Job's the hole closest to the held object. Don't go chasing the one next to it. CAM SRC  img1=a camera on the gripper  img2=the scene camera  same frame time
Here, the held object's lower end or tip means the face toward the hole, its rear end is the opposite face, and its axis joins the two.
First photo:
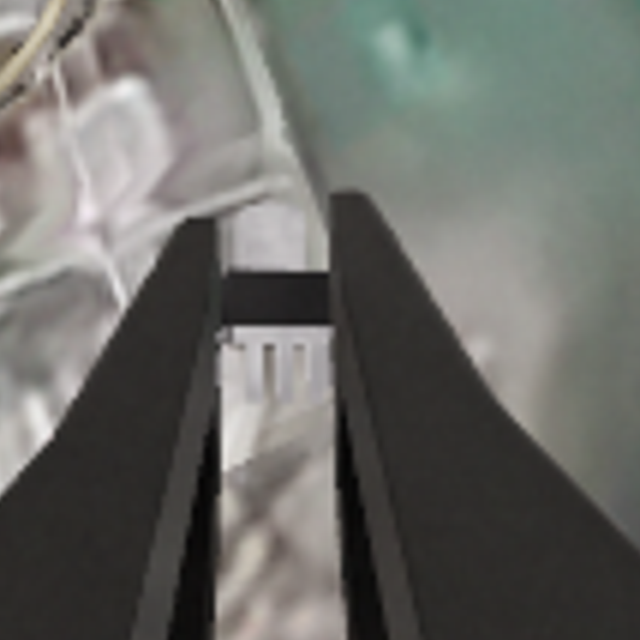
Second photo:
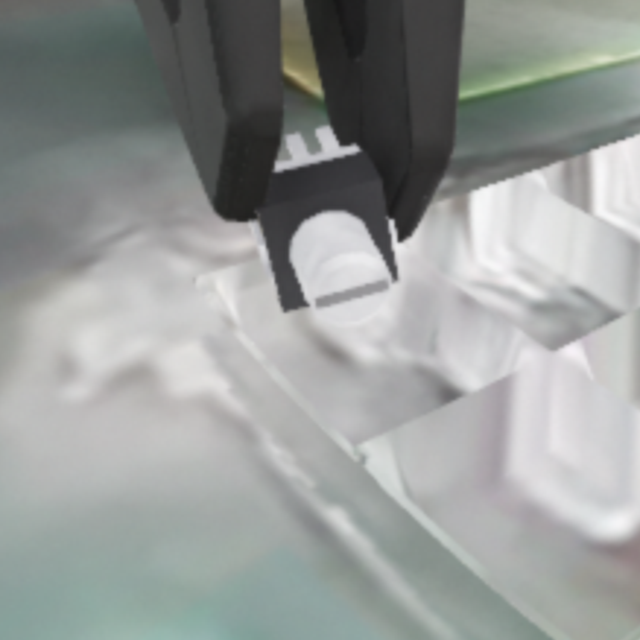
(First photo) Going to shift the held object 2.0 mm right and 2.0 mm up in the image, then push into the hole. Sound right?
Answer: Not yet. That move goes the wrong way. Tilt the held object's rear end 11.0 degrees left, pivoting on its lower end. Move the held object 2.0 mm left and 2.0 mm up in the image. Then slide it straight in.
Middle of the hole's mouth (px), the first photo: (237, 301)
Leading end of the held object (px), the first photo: (260, 320)
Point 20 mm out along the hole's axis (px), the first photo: (242, 255)
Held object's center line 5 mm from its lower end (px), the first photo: (272, 308)
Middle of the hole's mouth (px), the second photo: (365, 320)
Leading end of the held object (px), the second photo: (334, 281)
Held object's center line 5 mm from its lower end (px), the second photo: (323, 229)
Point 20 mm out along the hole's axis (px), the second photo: (372, 88)
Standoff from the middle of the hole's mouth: 2.7 mm
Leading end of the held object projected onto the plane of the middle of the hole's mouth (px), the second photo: (334, 308)
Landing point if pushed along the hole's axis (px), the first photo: (259, 325)

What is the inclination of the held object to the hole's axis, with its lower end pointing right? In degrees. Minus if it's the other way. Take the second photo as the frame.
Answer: 10.3

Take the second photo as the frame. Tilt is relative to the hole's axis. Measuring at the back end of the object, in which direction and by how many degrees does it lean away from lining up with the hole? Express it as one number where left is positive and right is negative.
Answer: +10.3°

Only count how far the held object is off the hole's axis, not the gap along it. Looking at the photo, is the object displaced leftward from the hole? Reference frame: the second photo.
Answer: Yes

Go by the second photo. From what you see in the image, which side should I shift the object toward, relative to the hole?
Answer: The right
